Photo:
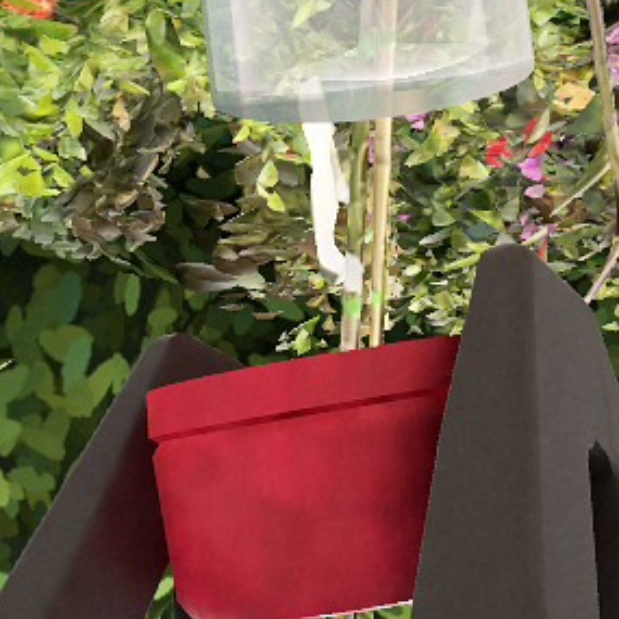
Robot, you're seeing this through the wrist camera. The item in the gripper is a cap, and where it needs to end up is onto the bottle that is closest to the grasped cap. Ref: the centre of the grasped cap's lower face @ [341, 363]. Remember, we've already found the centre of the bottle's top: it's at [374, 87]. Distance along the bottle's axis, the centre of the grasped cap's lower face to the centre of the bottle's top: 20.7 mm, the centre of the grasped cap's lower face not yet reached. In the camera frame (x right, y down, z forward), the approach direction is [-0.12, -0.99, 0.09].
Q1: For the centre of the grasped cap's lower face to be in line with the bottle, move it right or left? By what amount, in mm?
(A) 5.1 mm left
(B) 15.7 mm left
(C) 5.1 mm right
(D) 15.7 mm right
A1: C

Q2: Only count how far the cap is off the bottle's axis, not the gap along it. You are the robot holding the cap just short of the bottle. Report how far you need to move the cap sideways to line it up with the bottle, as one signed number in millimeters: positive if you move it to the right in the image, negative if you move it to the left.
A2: +5.1 mm

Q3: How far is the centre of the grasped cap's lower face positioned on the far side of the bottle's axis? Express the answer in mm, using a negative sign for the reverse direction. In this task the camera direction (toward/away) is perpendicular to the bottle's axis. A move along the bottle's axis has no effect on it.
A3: 8.2

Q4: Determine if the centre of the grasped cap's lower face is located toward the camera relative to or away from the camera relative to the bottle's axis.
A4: Away

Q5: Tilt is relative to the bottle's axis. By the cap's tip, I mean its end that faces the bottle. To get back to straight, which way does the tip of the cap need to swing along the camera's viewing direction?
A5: Toward the camera
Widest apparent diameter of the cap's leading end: 394 px
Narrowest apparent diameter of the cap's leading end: 21 px
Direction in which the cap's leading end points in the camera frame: [-0.17, -0.98, 0.13]
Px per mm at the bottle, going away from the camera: 2.9
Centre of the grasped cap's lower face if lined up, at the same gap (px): [405, 354]
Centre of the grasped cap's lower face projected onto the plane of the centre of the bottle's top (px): [313, 115]
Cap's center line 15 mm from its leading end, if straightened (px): [362, 548]
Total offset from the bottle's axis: 9.7 mm
